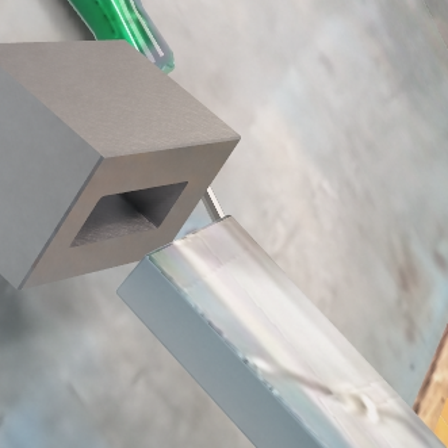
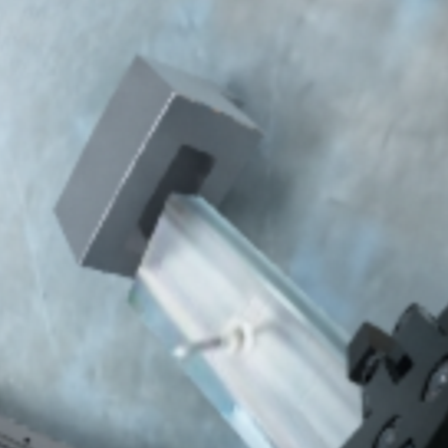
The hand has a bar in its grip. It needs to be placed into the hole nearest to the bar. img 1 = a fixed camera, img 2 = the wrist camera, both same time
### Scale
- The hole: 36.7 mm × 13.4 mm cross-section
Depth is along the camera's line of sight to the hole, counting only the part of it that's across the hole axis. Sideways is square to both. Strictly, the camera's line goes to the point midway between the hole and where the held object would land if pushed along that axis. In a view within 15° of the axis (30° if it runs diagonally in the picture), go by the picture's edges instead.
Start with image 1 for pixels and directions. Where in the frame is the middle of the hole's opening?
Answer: (131, 213)

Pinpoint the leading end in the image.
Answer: (171, 249)

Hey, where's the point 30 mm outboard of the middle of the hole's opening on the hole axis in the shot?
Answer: (236, 307)

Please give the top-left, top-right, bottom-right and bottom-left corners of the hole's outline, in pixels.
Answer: (101, 196), (189, 180), (158, 228), (68, 248)

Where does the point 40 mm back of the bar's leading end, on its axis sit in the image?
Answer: (310, 400)

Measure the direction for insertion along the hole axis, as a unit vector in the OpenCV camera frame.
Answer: [-0.68, -0.61, 0.42]

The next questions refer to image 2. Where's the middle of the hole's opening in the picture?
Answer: (169, 203)

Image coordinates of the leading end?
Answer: (161, 248)

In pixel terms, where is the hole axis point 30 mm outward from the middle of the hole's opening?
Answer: (207, 255)

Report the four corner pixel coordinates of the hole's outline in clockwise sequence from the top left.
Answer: (182, 143), (218, 158), (158, 258), (122, 248)

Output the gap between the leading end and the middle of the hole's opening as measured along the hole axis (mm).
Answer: 14.8 mm

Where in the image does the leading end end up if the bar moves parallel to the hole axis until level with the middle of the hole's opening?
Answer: (145, 223)

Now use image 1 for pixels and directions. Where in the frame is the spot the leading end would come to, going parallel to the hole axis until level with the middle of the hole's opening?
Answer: (119, 202)

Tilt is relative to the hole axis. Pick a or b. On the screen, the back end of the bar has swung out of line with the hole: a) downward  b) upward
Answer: a

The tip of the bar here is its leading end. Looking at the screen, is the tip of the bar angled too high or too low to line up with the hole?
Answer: Too high

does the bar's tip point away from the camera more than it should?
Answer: no

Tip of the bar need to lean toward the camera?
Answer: No

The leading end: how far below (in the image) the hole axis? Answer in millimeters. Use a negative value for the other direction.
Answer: -0.1

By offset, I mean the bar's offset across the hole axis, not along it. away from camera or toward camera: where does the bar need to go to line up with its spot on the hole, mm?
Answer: away from camera, 9.2 mm

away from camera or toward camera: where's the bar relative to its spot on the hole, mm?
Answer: toward camera, 9.2 mm

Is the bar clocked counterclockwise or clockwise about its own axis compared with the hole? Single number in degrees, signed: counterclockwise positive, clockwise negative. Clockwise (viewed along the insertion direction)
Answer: 5.6

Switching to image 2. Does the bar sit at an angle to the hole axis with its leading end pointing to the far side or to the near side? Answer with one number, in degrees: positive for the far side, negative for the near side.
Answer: -5.1

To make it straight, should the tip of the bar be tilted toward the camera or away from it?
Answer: The tip should be tilted 5.1° away from the camera.
